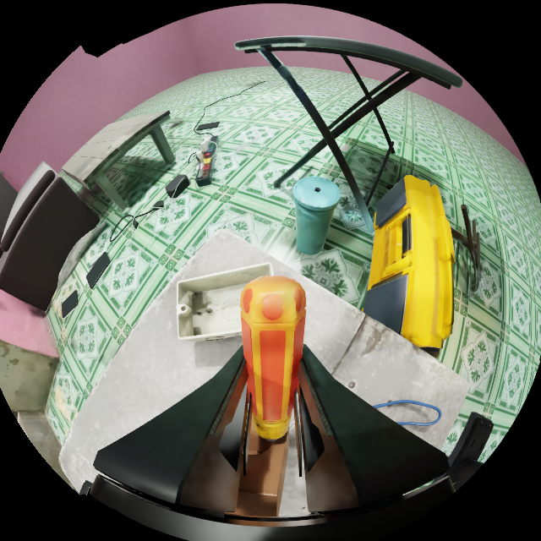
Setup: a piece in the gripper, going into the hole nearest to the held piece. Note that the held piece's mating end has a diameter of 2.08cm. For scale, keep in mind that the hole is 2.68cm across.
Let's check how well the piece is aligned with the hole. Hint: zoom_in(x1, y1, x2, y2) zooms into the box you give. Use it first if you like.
zoom_in(170, 320, 330, 480)
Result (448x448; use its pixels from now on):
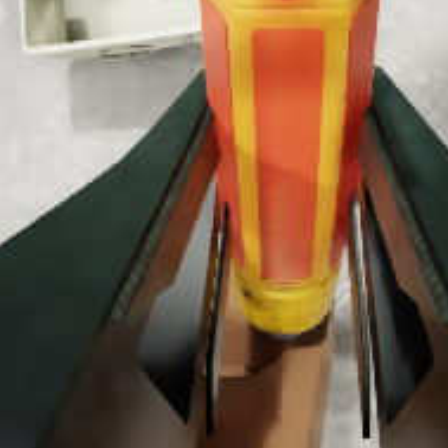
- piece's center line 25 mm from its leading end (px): x=285, y=271
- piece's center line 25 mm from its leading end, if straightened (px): x=284, y=239
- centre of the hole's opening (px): x=229, y=339
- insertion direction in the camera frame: [0.01, 0.99, -0.12]
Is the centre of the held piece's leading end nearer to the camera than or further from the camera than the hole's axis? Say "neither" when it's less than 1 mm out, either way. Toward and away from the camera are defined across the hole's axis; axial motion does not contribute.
further
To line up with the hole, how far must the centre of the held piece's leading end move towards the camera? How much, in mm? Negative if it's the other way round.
+2.7
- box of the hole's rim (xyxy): [170, 306, 287, 376]
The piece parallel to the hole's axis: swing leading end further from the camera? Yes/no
no
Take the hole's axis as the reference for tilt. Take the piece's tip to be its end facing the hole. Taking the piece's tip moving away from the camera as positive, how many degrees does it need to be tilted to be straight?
-24°
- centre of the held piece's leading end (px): x=285, y=322
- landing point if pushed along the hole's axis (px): x=285, y=331
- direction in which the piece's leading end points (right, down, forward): [0.00, 0.96, 0.29]
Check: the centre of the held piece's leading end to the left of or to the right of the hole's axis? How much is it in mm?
13.0 mm right
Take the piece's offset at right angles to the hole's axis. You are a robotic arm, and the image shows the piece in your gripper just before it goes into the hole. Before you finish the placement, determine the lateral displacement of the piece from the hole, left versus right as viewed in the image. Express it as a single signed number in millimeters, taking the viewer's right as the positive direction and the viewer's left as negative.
+13.0 mm
